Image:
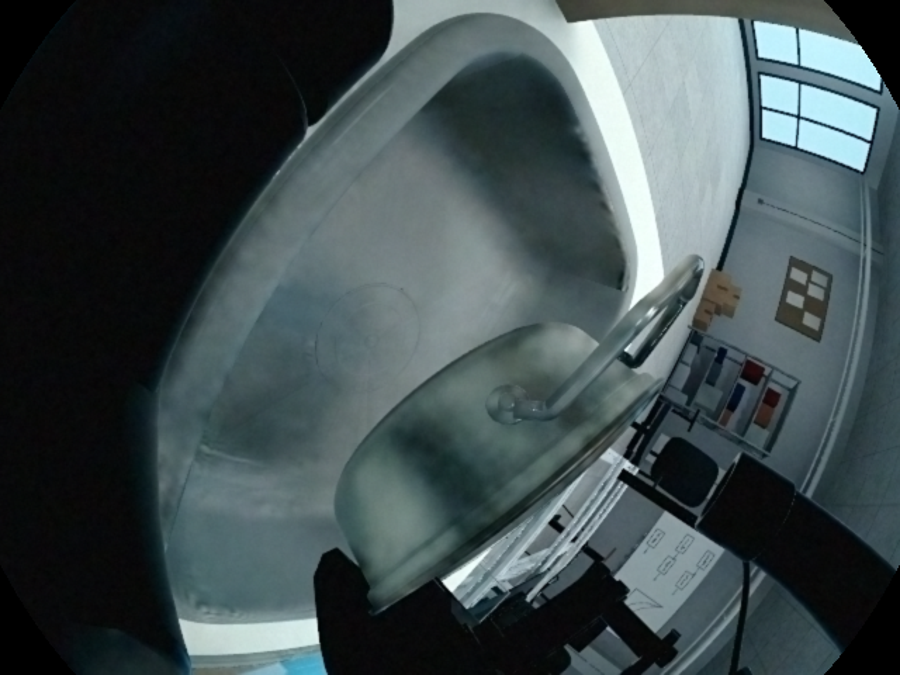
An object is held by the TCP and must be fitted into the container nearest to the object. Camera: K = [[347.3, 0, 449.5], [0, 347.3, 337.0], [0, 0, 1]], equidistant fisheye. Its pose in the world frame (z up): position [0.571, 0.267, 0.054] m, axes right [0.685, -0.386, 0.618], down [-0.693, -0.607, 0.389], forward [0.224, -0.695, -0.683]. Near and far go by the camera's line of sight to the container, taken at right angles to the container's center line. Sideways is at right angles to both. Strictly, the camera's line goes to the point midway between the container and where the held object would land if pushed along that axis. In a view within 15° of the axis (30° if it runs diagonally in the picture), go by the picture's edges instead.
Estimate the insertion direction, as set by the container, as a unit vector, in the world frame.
[0.00, 0.00, -1.00]
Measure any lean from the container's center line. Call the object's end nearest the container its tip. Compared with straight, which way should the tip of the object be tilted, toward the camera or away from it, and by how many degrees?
Away from the camera, 13°
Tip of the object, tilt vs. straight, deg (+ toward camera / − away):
13°
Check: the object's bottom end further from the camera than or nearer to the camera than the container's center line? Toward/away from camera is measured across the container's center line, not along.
nearer
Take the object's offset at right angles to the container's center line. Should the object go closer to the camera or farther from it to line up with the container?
Farther
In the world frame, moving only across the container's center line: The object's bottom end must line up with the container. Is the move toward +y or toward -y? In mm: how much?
-y, 14.9 mm
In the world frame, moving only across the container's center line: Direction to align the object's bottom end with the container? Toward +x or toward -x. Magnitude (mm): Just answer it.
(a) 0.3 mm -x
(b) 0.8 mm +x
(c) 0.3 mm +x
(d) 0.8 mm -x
b
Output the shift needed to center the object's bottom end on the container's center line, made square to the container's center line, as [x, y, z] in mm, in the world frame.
[0.8, -14.9, 0.0]
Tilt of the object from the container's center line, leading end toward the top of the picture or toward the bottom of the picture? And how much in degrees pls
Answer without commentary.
up, 10°
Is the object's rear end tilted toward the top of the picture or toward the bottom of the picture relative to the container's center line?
down
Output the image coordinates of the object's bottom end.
(463, 431)
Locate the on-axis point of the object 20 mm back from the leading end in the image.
(505, 482)
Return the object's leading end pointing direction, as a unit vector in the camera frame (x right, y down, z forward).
[-0.57, -0.63, 0.53]
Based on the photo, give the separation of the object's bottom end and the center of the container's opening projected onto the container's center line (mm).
11.4 mm
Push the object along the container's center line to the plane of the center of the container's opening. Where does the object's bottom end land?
(441, 411)
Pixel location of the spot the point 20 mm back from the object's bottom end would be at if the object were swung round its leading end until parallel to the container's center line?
(511, 471)
